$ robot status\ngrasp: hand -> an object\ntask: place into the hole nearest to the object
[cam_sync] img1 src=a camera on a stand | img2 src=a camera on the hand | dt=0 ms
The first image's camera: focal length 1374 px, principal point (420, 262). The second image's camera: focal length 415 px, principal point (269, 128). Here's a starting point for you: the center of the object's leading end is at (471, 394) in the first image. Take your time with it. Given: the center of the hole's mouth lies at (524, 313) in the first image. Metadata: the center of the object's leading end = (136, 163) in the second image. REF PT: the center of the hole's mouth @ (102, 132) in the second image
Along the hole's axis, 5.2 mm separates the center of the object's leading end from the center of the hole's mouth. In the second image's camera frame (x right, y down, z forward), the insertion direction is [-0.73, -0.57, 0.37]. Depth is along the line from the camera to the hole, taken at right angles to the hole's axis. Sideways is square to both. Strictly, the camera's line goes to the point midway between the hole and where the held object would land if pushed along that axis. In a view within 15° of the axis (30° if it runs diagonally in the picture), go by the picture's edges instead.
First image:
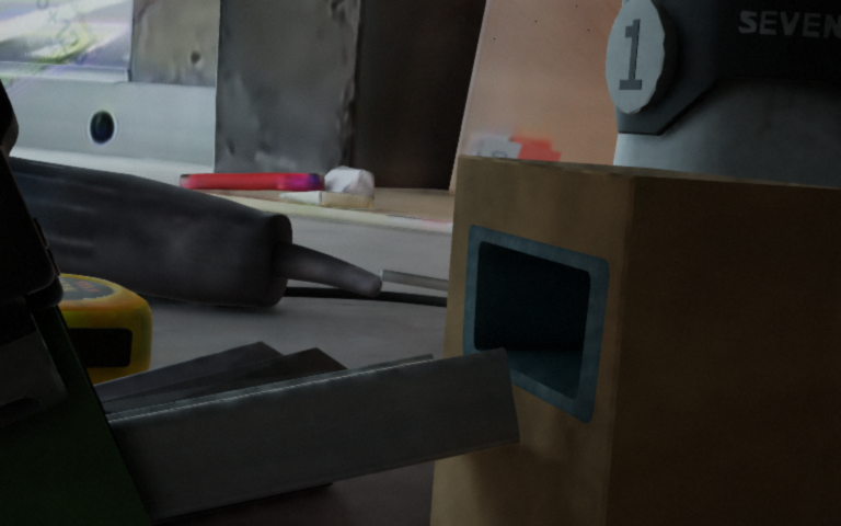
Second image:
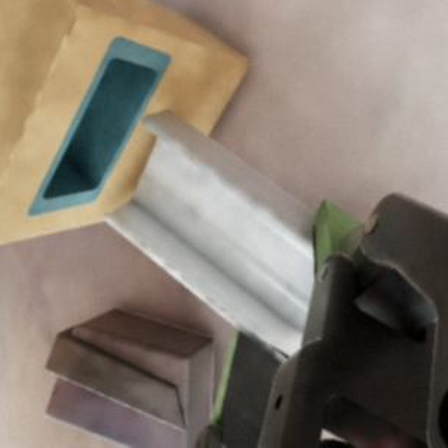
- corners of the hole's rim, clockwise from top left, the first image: (479, 239), (591, 272), (579, 403), (471, 347)
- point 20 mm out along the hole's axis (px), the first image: (418, 310)
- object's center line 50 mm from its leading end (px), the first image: (205, 447)
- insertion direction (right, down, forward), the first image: [0.95, 0.04, 0.30]
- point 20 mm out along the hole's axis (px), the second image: (140, 169)
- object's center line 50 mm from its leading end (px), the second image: (244, 247)
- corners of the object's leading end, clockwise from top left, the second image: (142, 116), (172, 105), (131, 201), (101, 219)
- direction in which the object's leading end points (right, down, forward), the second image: [-0.81, -0.56, 0.18]
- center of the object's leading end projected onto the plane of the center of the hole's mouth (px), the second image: (127, 155)
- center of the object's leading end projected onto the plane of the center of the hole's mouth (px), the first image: (497, 395)

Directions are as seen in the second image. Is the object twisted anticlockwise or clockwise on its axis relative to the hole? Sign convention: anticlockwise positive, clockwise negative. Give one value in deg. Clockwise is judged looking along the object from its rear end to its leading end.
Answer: 12

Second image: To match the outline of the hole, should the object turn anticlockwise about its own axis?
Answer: no

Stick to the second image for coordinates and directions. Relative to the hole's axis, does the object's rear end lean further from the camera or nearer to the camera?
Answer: further

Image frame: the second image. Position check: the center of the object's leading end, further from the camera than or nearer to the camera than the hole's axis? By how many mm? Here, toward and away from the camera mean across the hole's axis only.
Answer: further, 20 mm

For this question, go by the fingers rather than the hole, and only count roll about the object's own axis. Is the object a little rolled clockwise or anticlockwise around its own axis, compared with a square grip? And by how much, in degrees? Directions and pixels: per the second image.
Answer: anticlockwise, 11 deg
